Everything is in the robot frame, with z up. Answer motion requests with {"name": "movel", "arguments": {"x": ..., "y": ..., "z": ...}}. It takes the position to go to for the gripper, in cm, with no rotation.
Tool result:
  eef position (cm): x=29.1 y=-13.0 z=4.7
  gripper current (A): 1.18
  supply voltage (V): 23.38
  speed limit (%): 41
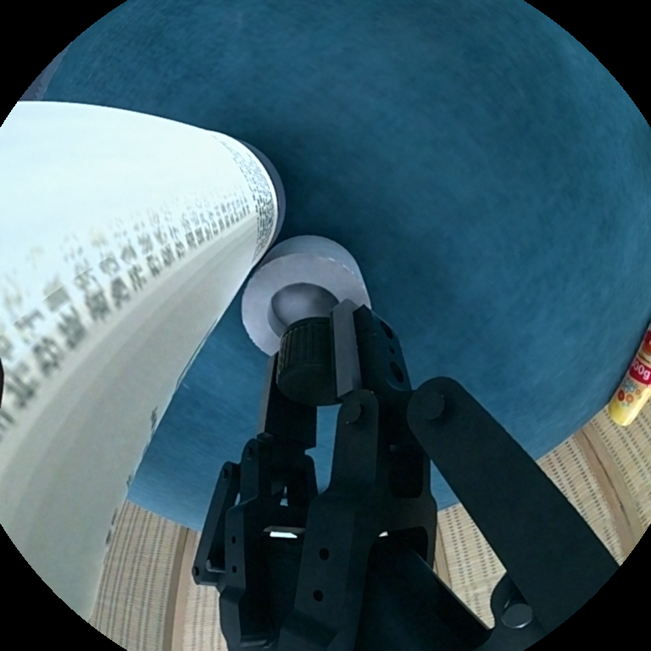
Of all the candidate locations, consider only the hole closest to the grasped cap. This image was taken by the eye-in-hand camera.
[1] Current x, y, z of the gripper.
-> x=29.1 y=-13.0 z=4.7
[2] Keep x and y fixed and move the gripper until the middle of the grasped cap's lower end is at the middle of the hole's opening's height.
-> {"name": "movel", "arguments": {"x": 29.1, "y": -13.0, "z": 3.4}}
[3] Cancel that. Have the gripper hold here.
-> {"name": "movel", "arguments": {"x": 29.1, "y": -13.0, "z": 4.7}}
